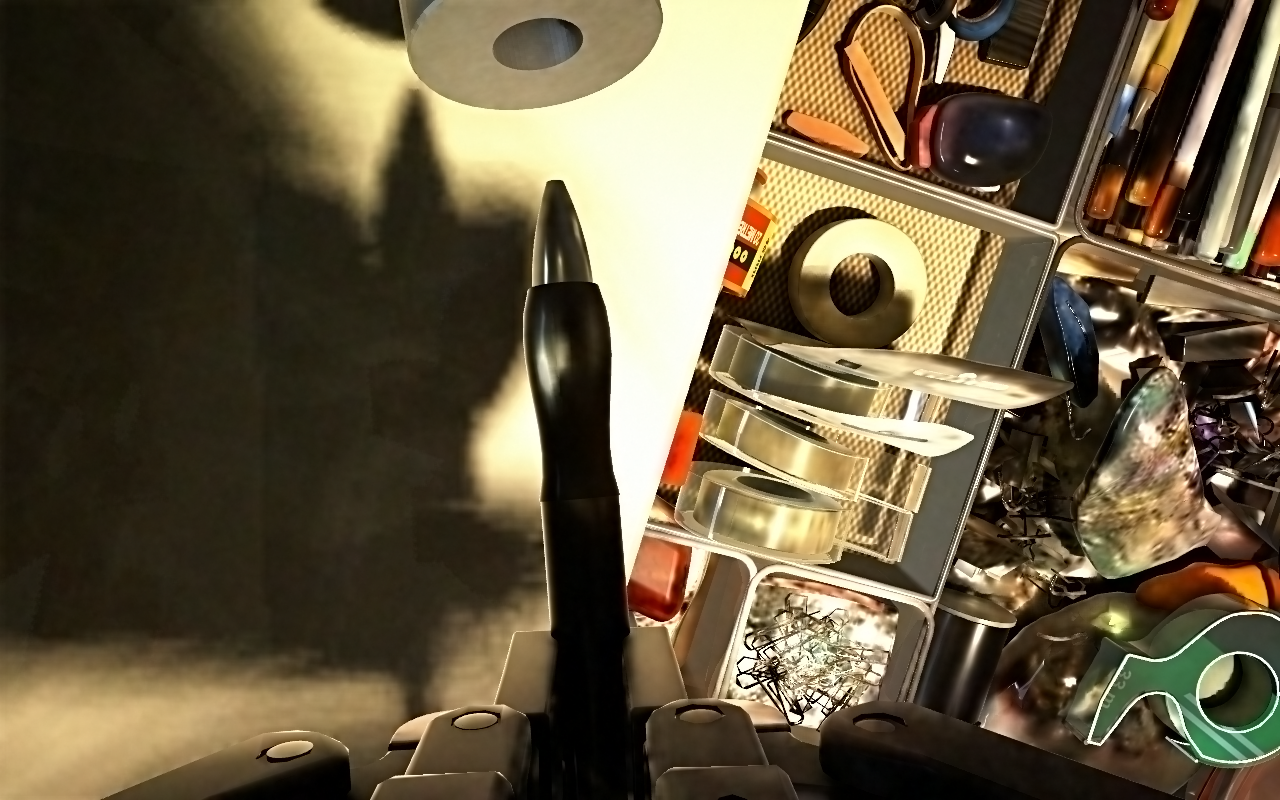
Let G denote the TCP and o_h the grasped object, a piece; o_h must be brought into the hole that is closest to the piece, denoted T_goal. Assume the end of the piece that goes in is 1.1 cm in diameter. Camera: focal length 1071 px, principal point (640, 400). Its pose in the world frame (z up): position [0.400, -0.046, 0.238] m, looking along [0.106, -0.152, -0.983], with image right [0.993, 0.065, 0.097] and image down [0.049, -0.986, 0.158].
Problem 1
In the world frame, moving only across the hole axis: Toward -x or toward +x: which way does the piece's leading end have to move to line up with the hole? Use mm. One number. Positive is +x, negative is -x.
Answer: +0.6
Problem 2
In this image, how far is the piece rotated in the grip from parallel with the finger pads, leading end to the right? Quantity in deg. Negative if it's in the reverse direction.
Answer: -2
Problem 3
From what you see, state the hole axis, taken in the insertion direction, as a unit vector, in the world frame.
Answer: [-0.22, 0.90, -0.38]
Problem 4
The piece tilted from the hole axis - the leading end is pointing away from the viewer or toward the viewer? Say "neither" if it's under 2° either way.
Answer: Toward
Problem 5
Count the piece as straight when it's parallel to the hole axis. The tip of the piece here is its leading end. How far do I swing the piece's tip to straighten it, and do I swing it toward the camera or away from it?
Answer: 9°, away from the camera
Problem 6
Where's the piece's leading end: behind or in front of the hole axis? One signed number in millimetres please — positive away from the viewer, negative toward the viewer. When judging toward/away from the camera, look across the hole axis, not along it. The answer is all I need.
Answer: +6.1
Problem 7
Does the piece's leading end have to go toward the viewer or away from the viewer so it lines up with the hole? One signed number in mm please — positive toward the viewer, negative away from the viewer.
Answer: +6.1
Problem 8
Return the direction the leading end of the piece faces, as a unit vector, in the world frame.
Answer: [-0.12, 0.97, -0.23]
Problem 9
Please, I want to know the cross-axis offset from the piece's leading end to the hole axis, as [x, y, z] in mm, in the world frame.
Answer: [0.6, 2.6, 5.7]
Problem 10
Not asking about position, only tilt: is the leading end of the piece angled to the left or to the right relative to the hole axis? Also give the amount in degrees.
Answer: 7° right
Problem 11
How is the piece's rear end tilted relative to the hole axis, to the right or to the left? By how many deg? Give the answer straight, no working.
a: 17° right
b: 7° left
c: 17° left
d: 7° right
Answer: b
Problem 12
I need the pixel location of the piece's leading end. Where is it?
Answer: (554, 180)
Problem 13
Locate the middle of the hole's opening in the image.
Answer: (537, 45)
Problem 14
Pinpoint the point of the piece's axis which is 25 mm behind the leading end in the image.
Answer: (566, 343)
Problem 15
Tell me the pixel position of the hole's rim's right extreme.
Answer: (583, 36)
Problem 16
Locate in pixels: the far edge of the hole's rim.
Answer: (542, 69)
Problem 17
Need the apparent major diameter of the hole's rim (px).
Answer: 92
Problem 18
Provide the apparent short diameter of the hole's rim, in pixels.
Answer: 50
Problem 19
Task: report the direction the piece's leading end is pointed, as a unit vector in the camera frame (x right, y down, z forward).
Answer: [-0.08, -0.99, 0.07]
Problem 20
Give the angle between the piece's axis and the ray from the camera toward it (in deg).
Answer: 74
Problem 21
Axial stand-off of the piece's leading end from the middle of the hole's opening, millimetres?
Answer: 19.1 mm
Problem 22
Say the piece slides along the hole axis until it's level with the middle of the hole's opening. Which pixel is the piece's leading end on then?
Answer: (533, 68)
